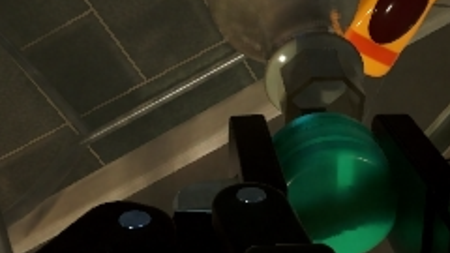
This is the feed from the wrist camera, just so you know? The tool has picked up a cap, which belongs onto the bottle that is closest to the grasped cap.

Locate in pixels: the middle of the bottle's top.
[325, 110]
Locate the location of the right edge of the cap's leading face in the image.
[380, 147]
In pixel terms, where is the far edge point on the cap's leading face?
[336, 214]
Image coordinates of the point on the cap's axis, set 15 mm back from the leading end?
[333, 205]
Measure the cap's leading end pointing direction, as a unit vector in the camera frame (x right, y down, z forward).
[-0.05, -0.44, 0.90]
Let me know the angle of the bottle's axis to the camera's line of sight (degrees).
36 degrees
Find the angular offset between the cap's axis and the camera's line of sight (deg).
32 degrees
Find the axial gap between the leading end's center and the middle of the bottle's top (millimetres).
29.6 mm
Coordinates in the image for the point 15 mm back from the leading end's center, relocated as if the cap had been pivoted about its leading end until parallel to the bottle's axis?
[334, 213]
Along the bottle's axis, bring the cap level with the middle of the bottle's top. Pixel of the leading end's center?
[298, 90]
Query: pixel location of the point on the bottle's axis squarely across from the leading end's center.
[350, 187]
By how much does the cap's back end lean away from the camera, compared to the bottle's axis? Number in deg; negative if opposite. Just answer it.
-8
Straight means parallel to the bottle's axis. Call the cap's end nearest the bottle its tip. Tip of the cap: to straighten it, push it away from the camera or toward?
Toward
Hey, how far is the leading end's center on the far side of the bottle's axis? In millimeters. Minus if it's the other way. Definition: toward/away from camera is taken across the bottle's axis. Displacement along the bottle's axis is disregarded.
-8.1
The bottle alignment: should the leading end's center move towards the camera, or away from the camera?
away
